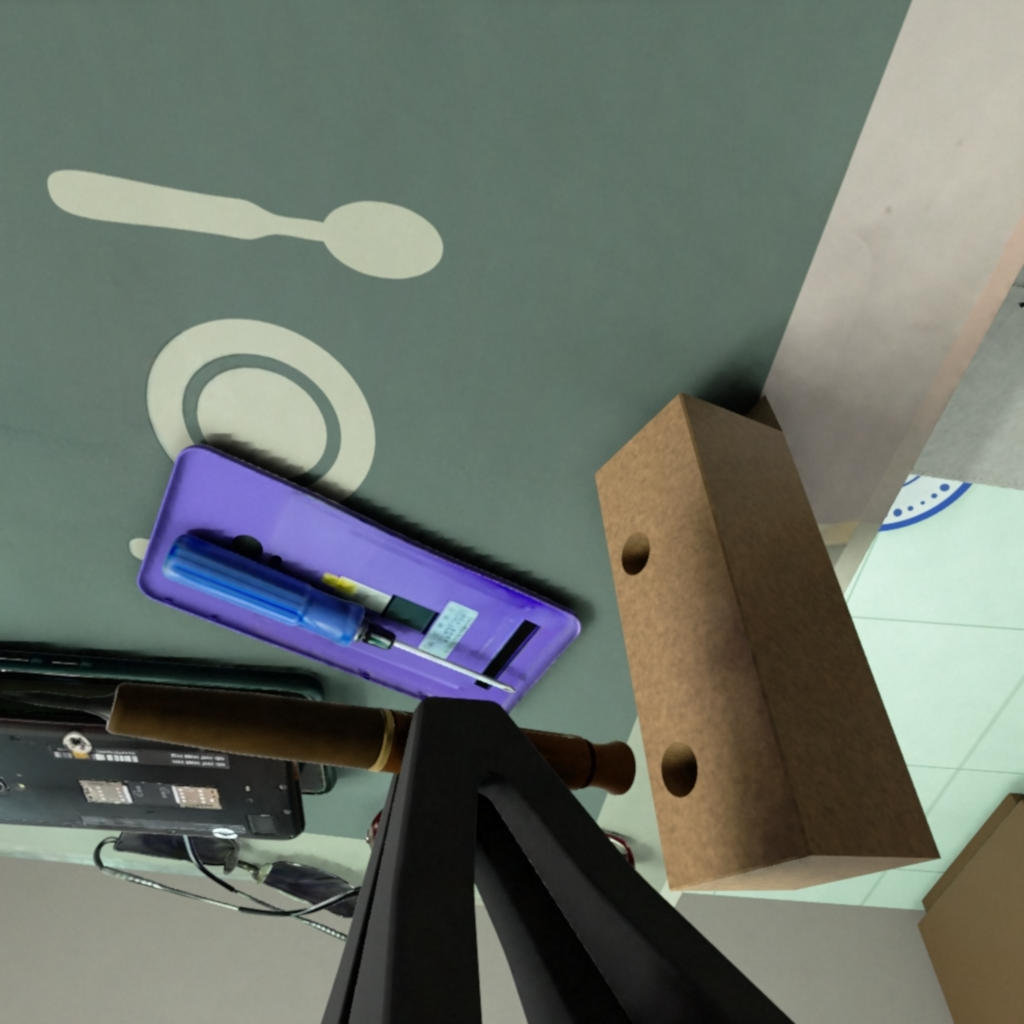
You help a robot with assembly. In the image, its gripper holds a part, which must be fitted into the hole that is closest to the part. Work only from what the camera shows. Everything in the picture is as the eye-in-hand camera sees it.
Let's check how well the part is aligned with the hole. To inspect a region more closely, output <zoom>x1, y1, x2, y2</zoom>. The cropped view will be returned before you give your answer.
<zoom>470, 600, 880, 1010</zoom>
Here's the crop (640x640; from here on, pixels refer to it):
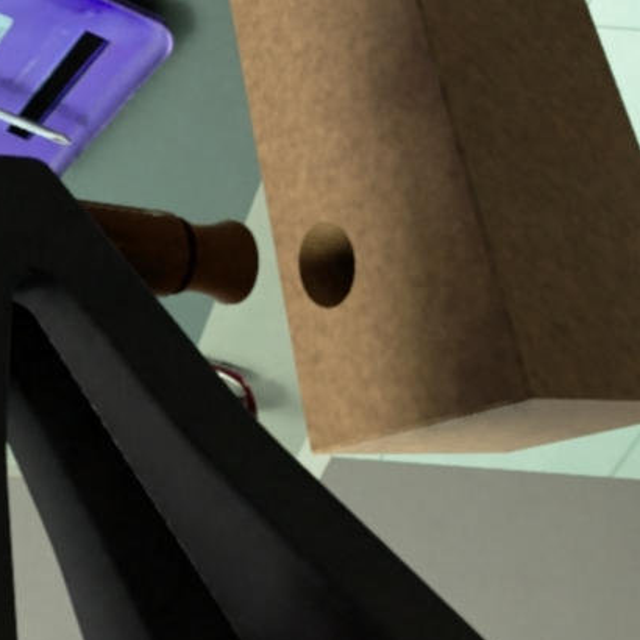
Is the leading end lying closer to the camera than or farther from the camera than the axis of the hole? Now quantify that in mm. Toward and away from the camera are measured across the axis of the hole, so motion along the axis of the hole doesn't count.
closer, 9.4 mm
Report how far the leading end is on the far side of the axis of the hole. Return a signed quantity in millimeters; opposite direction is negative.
-9.4
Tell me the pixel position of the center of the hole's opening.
(326, 264)
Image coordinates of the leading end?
(236, 262)
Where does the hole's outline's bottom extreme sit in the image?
(325, 308)
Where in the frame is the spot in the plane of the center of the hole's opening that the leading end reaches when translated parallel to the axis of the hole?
(377, 275)
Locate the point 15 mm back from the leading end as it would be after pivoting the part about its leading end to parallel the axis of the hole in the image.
(130, 253)
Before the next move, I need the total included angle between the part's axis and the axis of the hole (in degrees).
1 degree
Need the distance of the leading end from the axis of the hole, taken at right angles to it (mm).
9.4 mm
